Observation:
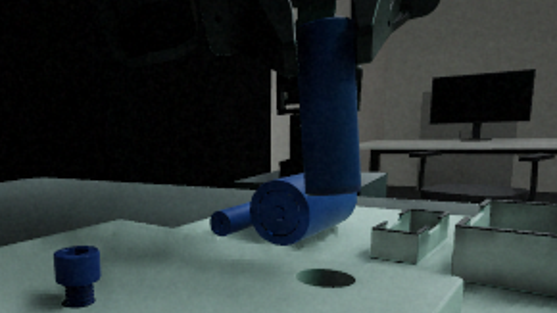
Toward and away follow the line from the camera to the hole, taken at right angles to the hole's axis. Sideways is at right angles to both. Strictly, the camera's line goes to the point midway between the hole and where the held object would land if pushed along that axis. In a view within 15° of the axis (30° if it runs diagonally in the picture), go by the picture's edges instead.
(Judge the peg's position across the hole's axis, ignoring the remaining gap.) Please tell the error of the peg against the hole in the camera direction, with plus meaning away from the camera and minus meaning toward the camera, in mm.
+6 mm

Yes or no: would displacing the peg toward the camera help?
Yes

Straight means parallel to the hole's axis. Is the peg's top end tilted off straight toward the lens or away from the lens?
Away from the lens, 4 degrees.

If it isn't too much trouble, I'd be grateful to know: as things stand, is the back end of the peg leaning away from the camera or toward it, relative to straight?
Away

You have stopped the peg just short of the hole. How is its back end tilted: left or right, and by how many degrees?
Left, 5°

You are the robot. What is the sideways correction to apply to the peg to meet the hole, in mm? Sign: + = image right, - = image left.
-2 mm
